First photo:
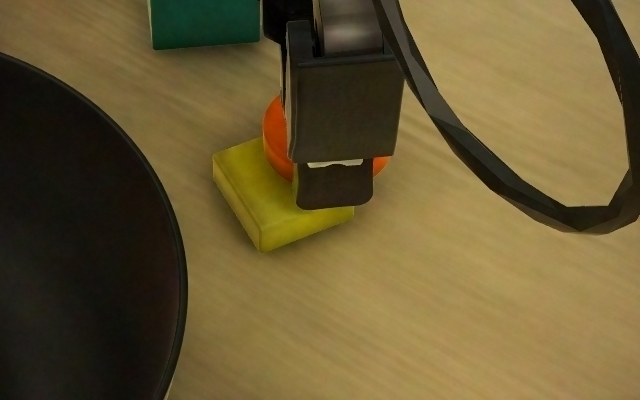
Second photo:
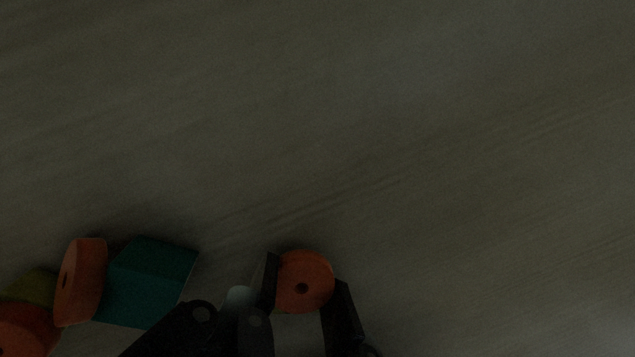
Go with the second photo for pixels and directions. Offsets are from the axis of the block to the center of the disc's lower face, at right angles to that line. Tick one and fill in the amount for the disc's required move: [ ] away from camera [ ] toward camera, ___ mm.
Away from camera, 15.6 mm
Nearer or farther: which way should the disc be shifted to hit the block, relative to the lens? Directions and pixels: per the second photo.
Farther
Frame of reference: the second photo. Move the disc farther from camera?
Yes
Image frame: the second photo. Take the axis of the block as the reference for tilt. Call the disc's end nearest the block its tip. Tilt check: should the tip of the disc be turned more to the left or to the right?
left
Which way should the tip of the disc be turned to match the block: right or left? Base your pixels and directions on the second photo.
Left
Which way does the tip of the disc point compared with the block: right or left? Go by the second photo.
Right
